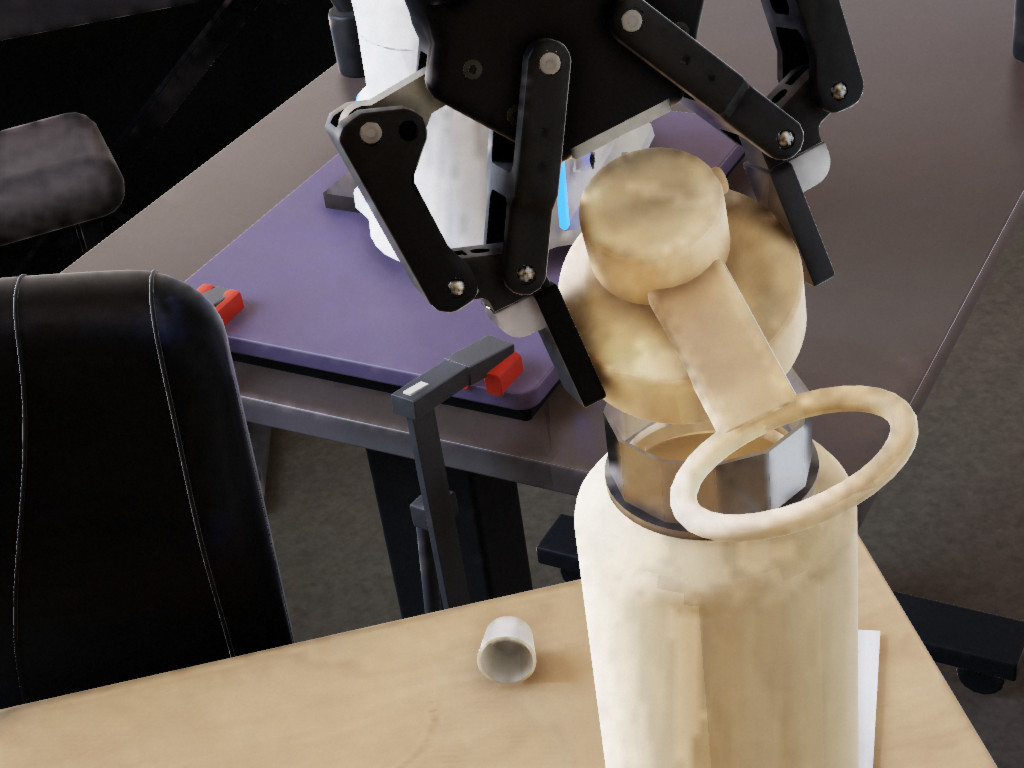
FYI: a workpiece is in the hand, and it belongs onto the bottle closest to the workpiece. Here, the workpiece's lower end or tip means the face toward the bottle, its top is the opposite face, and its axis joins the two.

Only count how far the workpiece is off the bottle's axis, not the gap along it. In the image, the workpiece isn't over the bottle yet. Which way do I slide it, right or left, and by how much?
Right, 4.1 mm
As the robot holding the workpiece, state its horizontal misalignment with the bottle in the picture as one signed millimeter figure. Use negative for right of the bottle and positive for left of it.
+4.1 mm
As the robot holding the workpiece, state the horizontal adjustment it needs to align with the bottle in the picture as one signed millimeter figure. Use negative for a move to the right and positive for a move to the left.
-4.1 mm
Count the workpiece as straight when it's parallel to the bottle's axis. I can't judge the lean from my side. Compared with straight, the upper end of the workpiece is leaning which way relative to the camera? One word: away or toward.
toward
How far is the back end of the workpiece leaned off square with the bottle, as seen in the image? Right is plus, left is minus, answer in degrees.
-4°
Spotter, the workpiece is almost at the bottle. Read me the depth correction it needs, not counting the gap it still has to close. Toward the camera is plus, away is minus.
-1.4 mm
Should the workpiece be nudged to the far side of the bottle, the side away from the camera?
Yes
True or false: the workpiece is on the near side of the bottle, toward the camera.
True
